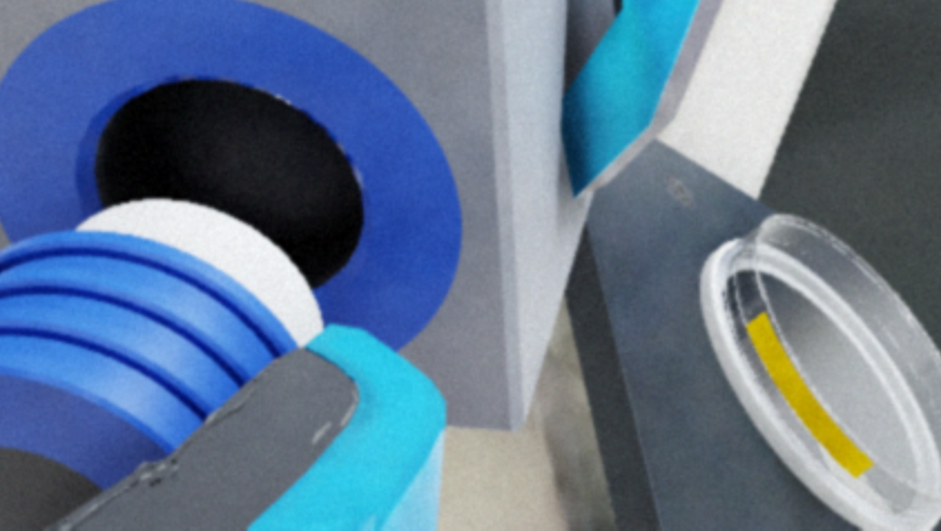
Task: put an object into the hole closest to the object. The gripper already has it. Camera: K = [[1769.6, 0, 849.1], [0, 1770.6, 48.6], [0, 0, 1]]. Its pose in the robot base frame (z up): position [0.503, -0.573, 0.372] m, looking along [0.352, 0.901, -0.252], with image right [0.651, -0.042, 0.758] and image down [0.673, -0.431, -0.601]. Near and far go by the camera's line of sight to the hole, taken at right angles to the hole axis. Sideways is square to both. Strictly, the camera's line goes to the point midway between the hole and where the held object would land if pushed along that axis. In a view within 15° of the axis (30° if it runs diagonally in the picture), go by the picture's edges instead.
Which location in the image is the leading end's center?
(190, 314)
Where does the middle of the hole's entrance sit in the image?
(224, 202)
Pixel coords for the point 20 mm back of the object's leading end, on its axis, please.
(112, 422)
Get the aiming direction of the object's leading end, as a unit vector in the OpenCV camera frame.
[0.08, -0.44, 0.90]
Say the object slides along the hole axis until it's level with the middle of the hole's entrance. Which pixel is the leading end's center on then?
(236, 237)
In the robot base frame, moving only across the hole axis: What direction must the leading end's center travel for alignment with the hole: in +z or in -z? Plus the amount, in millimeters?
+z, 3 mm
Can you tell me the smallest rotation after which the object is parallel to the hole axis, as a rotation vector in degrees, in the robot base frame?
[1, 0, 4]
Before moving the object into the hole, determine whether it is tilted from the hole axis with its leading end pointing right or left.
right
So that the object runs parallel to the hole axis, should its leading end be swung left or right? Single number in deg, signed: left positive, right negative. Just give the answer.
+4
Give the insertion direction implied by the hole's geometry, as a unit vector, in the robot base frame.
[0.00, 0.99, 0.11]
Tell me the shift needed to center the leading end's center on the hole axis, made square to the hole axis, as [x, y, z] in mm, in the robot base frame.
[-4.3, -0.3, 3.0]
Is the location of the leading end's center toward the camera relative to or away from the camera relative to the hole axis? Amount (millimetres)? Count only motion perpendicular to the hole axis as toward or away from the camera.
away, 4 mm
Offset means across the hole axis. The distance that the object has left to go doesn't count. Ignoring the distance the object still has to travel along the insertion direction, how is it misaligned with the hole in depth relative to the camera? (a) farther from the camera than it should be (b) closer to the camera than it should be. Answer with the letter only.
a
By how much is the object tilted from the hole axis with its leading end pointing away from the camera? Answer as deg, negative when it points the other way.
+2
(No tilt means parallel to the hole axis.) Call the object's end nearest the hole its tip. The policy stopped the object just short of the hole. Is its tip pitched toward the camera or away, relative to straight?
Its tip is pitched away from the camera.
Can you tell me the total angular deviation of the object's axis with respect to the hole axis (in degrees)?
4°
